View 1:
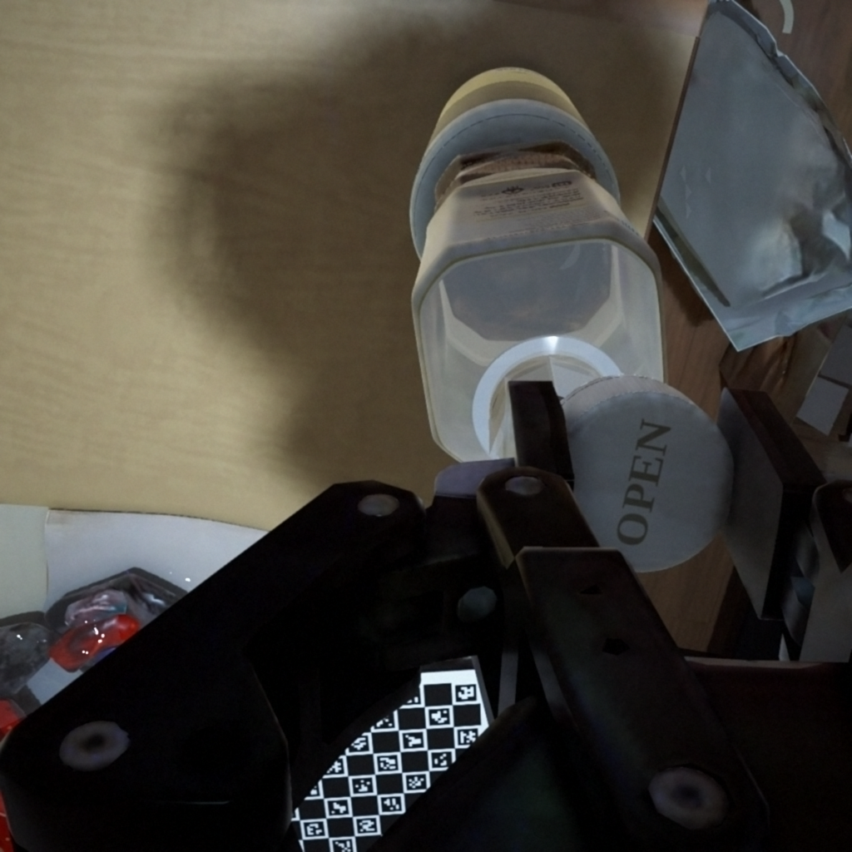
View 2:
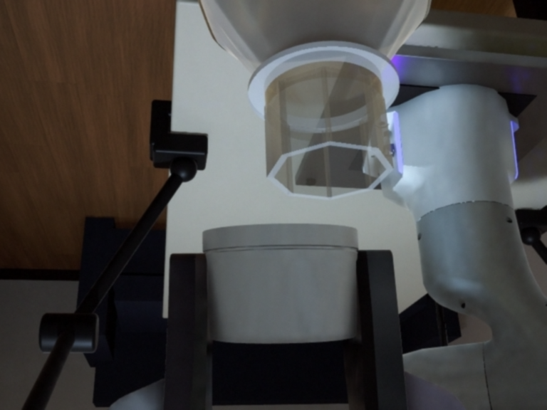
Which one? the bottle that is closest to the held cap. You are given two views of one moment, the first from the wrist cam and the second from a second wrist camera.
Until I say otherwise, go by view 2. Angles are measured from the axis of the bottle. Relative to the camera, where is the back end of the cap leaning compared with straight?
Away from the camera
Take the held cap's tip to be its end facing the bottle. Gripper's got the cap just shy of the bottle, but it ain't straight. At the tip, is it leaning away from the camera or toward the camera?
Toward
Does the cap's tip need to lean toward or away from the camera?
It needs to lean away from the camera.
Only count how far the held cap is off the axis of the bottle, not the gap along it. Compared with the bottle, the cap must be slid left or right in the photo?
Right
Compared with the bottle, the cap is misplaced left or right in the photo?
Left
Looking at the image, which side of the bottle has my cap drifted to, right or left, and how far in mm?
Left, 10.8 mm
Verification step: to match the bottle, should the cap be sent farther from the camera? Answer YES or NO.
NO
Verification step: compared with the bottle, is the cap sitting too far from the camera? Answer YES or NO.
YES
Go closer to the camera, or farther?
Closer.
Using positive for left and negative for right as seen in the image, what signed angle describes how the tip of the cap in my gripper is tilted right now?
-1.7°
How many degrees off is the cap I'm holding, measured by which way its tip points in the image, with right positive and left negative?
1.7°
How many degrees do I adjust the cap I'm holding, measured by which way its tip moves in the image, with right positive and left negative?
-1.7°
